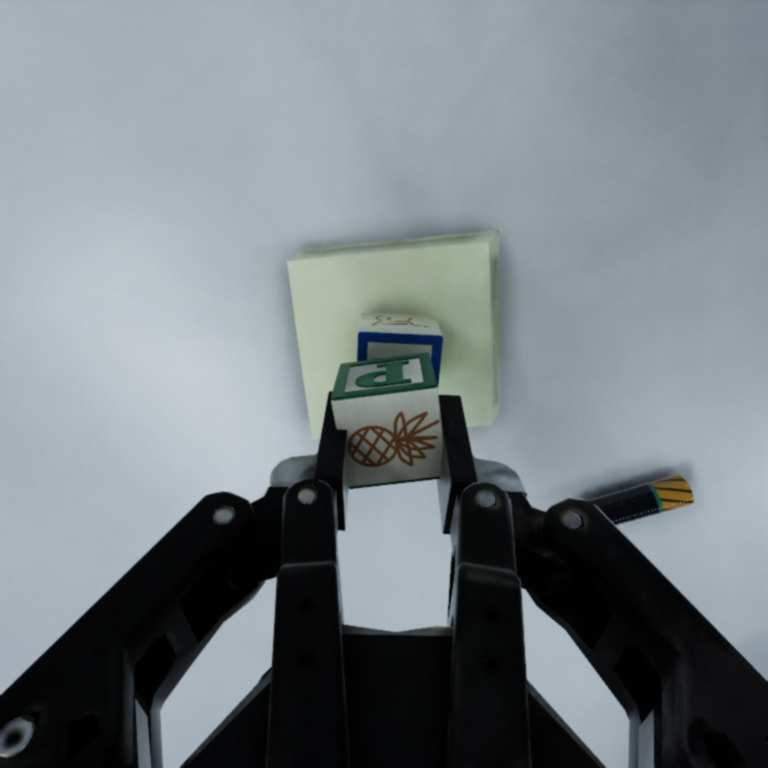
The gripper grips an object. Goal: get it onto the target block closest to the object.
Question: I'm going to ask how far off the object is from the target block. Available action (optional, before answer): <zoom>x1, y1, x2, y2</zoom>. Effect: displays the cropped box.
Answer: <zoom>290, 300, 490, 500</zoom>
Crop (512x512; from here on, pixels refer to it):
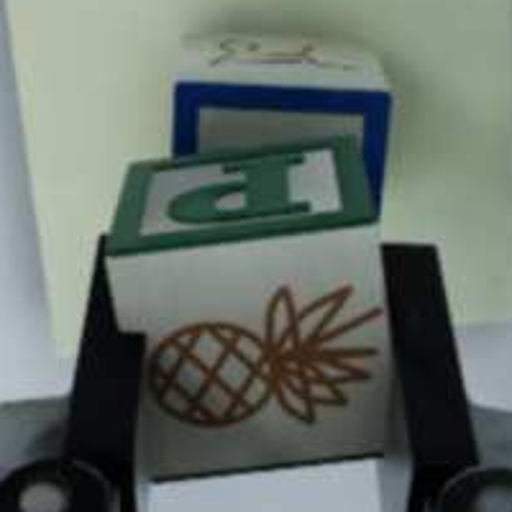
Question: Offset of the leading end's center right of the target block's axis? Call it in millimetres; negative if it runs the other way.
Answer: -3.3
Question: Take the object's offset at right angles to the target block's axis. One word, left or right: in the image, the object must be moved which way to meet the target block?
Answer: right
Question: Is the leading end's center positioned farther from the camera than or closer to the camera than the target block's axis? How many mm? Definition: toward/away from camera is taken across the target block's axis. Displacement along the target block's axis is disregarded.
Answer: farther, 4.9 mm
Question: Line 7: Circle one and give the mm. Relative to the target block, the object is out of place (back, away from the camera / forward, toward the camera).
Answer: Back, away from the camera, 4.9 mm
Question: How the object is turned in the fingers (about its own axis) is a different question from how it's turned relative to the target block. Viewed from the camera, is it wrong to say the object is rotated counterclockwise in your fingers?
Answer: No
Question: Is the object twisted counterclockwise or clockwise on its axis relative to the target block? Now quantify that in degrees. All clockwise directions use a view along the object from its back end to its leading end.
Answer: counterclockwise, 11°
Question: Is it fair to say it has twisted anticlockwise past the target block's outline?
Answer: Yes
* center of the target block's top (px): (277, 189)
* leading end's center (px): (257, 252)
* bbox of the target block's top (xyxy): [167, 81, 393, 291]
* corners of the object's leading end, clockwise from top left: (127, 162), (356, 132), (379, 338), (164, 364)
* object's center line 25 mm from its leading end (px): (257, 339)
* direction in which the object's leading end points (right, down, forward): [0.01, -0.36, 0.93]
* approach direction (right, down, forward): [0.00, -0.37, 0.93]
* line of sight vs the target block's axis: 21°
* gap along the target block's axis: 10.3 mm
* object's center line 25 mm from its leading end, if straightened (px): (260, 340)
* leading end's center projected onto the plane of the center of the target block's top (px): (255, 223)
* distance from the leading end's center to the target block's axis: 5.8 mm
